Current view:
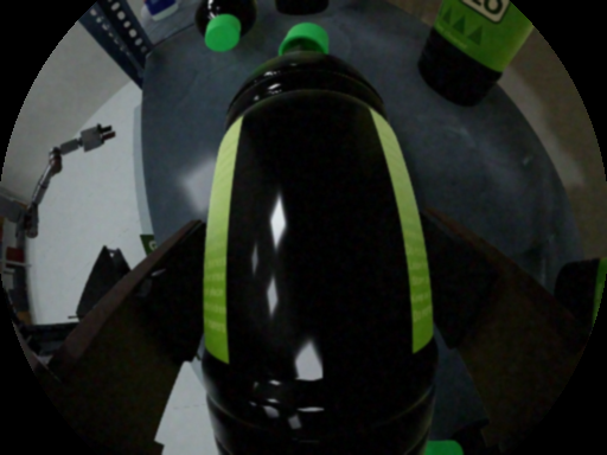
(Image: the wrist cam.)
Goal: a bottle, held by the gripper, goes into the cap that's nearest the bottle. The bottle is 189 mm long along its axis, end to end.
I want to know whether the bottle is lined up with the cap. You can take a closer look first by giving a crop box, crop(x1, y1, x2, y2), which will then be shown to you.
crop(200, 0, 390, 190)
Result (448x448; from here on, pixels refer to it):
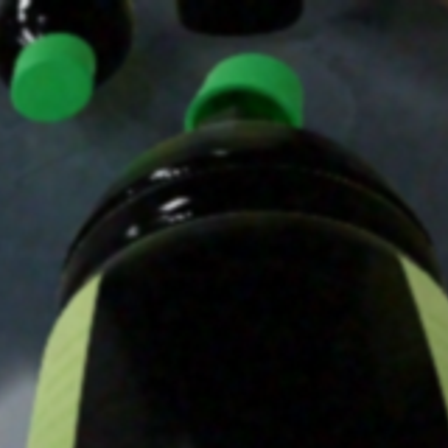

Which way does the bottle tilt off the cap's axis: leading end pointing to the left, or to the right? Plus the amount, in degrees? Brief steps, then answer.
Leading end at (238, 146)
50 mm back along its center line: (248, 264)
If it were straight, that would be at (201, 278)
The difference has a component of 40.3 px to the right
At about 5.18 px/mm, that's 40.3 / 5.18 = 7.8 mm
Its rear end leans asin(7.8 / 50) = 9° that way, so its leading end points to the left
Answer: 9° left

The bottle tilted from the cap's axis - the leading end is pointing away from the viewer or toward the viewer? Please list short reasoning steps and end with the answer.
Leading end at (238, 146)
50 mm back along its center line: (248, 264)
If it were straight, that would be at (201, 278)
The difference has a component of 21.4 px toward the viewer
At about 3.35 px/mm, that's 21.4 / 3.35 = 6.4 mm
Its rear end leans asin(6.4 / 50) = 7° that way, so its leading end points away from the viewer
Answer: away

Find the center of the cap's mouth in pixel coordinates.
(242, 130)

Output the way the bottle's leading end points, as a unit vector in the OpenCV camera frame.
[-0.04, -0.95, 0.30]

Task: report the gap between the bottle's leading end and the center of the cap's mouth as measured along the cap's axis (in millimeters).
6.2

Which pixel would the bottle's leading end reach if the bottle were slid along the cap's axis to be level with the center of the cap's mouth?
(242, 134)
